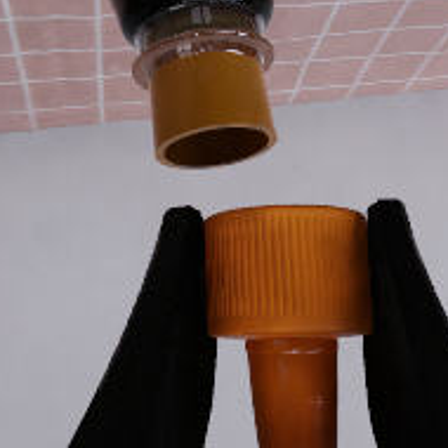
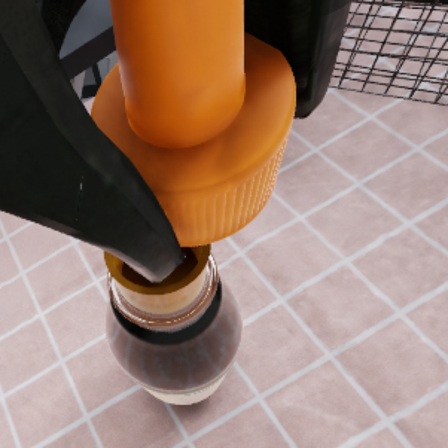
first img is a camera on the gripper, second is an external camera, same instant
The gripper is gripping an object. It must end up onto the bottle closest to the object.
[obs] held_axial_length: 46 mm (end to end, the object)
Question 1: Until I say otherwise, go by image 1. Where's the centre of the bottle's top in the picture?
x=216, y=147
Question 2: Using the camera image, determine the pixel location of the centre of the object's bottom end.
x=284, y=220
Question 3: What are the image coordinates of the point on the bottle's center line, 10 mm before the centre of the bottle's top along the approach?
x=223, y=197
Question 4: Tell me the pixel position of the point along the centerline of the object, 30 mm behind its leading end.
x=293, y=404
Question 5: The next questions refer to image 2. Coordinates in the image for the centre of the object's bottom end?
x=189, y=173
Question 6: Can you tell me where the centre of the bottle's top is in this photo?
x=155, y=244
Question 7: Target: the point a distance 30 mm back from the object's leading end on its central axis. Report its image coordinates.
x=172, y=38
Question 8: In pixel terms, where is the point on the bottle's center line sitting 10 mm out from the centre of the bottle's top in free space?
x=150, y=222
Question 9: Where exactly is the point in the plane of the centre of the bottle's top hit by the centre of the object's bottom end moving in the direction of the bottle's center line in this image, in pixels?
x=190, y=217
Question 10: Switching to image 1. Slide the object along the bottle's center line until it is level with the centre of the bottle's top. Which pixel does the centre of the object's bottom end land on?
x=269, y=140
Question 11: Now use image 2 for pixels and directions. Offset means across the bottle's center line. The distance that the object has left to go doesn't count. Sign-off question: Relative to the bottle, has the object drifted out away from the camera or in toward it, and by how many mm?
Out away from the camera, 6.5 mm
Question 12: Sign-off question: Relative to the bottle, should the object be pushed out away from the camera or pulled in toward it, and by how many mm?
In toward the camera, 6.5 mm
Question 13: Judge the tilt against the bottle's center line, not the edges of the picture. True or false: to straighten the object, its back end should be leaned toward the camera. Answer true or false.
false
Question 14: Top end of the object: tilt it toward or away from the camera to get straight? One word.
away
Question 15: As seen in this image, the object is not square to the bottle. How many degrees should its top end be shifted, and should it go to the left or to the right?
4 degrees, to the right
